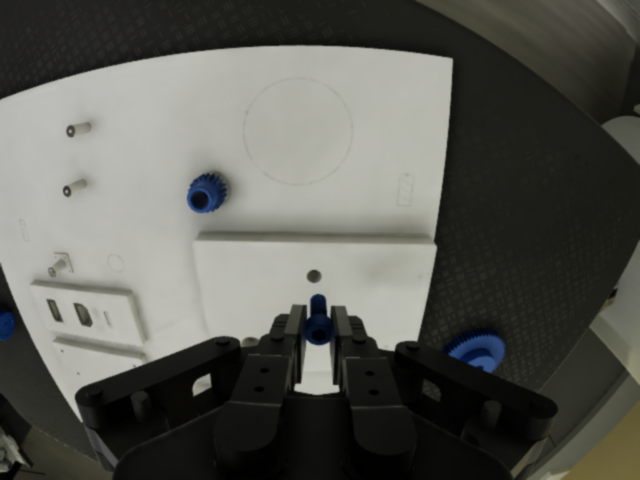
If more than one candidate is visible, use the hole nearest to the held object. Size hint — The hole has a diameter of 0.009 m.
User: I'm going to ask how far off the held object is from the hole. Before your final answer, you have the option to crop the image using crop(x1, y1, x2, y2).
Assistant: crop(260, 240, 370, 350)
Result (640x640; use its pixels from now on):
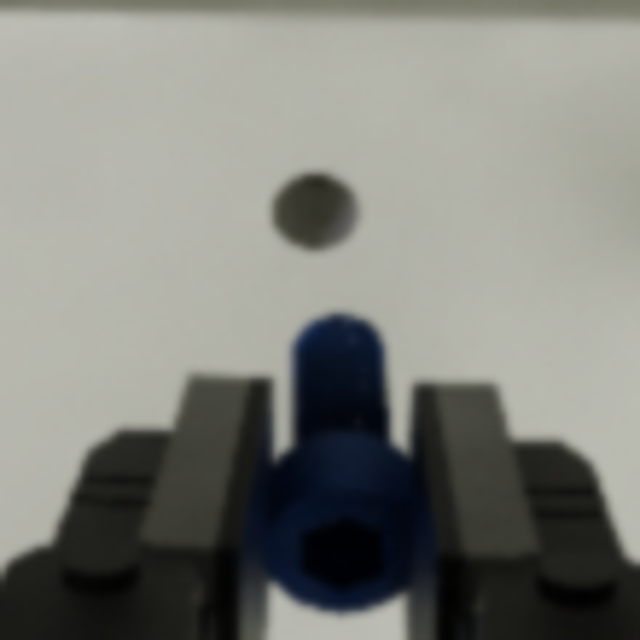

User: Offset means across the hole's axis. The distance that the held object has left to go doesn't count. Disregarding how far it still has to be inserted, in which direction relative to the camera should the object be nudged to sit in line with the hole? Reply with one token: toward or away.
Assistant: away

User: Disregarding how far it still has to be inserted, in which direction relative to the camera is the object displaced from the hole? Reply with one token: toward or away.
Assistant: toward

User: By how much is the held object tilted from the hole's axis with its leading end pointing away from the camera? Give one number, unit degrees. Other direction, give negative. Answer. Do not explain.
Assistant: 0

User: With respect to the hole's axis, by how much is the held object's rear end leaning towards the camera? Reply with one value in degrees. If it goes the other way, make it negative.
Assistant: 0

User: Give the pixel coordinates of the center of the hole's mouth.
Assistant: [315, 212]

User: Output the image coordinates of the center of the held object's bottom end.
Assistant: [338, 349]

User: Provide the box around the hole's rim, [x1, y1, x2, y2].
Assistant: [273, 175, 358, 249]

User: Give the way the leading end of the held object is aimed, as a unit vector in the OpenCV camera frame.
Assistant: [-0.02, -0.40, 0.91]

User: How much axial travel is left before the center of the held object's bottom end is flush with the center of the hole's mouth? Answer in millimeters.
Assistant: 32 mm

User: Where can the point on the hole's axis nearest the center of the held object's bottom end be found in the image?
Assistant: [312, 388]

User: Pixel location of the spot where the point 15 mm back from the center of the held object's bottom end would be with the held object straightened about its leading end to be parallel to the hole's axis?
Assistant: [338, 449]

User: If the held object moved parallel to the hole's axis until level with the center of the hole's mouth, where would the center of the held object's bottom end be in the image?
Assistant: [338, 176]

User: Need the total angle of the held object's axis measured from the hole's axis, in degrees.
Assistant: 1
